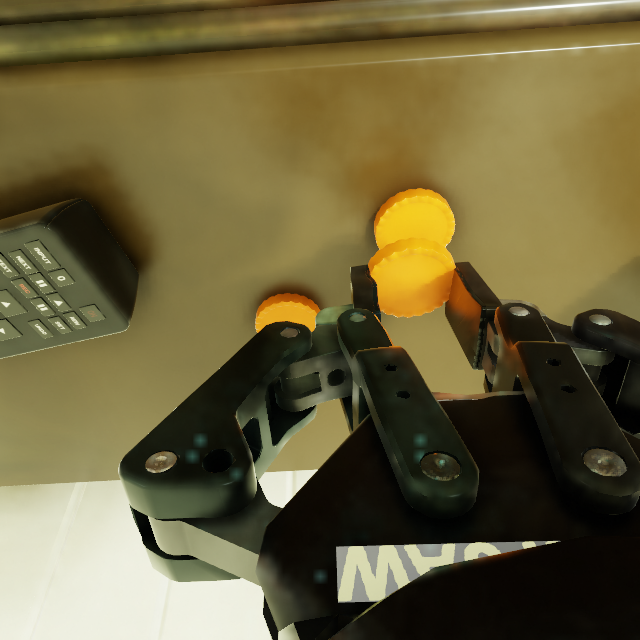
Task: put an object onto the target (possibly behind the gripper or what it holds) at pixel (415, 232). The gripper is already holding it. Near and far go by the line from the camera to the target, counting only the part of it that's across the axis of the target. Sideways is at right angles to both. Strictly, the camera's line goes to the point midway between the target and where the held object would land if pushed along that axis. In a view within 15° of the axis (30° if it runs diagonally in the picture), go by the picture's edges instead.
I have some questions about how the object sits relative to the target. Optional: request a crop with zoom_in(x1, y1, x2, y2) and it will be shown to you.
zoom_in(310, 170, 500, 360)
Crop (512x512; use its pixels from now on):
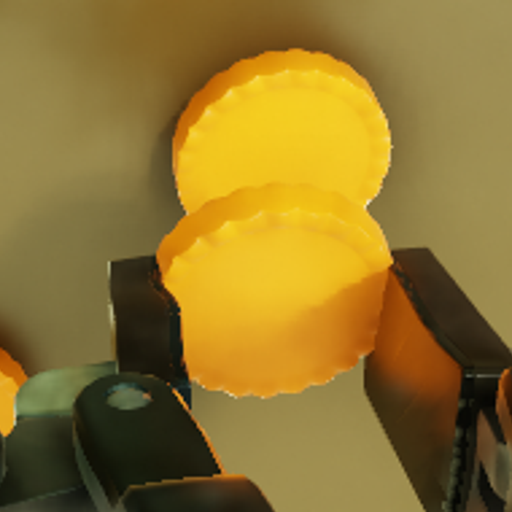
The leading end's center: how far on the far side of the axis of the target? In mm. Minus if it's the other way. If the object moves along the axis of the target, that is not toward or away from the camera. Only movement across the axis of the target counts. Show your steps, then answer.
Leading end at (266, 279), target at (283, 168)
Gap along the axis ≈ 27.2 mm
Pushed straight on, it lands at (236, 166)
Its miss has a component of 16.2 px nearer to the camera
Scale that way ≈ 5.53 px/mm
Offset = 16.2 / 5.53 = 2.9 mm
So: -2.9
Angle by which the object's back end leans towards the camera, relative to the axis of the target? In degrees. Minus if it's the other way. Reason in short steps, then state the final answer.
If it were straight, the object would be seen about 40° from end-on
It's seen about 41° from end-on
Its back end leans 41 - 40 = 1° further from the camera, so its leading end points nearer to the camera
So: -1
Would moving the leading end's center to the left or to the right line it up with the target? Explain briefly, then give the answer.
Leading end at (266, 279), target at (283, 168)
Gap along the axis ≈ 27.2 mm
Pushed straight on, it lands at (236, 166)
Its miss has a component of 44.6 px to the left
Scale that way ≈ 6.86 px/mm
Offset = 44.6 / 6.86 = 6.5 mm
So: Right
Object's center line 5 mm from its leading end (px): (271, 303)
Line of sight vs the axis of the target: 35 degrees
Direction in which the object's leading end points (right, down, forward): [0.00, -0.71, 0.70]
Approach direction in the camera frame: [-0.03, -0.69, 0.72]
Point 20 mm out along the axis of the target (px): (308, 248)
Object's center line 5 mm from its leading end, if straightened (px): (272, 302)
